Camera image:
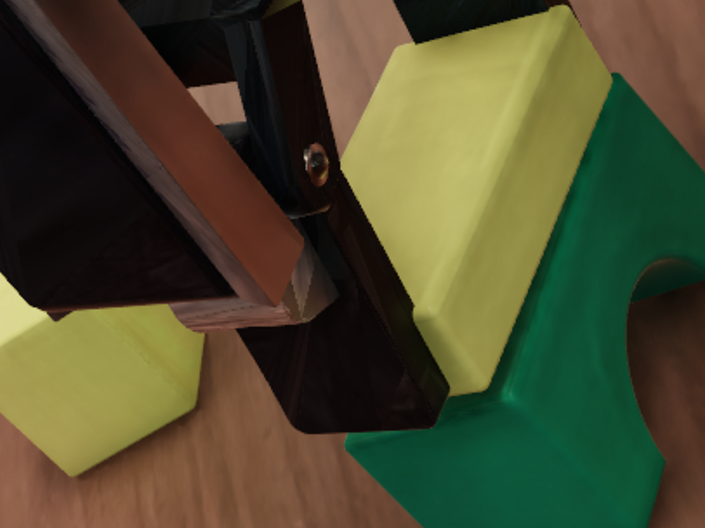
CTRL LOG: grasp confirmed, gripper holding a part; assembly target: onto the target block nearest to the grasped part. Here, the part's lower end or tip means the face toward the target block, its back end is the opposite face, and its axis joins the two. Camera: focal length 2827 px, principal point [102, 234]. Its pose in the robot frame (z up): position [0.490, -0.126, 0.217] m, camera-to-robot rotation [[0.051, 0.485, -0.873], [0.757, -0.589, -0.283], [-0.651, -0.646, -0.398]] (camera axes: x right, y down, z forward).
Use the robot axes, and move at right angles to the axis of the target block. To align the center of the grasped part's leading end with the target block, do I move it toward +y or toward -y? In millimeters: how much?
0.6 mm +y
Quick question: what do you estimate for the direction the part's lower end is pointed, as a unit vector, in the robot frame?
[-0.02, -0.14, -0.99]
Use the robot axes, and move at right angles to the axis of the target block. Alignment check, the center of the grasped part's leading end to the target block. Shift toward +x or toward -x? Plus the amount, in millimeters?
2.3 mm -x
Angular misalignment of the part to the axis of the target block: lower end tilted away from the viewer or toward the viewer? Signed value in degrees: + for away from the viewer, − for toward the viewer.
3
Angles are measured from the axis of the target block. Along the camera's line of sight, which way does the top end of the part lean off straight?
Toward the camera
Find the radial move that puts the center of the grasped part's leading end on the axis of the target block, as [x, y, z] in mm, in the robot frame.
[-2.3, 0.6, 0.0]
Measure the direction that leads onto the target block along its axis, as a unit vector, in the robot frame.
[0.00, 0.00, -1.00]
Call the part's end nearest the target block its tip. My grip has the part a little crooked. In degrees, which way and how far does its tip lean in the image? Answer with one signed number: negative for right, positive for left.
8°
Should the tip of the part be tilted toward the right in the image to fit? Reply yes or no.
yes
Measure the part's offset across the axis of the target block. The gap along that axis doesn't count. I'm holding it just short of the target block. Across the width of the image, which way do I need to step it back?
To the right.
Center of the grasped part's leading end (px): [465, 247]
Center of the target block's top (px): [481, 252]
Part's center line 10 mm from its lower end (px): [429, 192]
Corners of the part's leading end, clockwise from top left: [444, 119], [619, 79], [490, 394], [303, 423]
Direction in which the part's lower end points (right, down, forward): [0.54, 0.71, 0.45]
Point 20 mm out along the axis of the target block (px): [390, 155]
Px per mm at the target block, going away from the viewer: 3.6
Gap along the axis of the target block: 3.5 mm
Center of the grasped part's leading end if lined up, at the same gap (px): [466, 236]
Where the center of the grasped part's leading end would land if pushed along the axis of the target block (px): [481, 263]
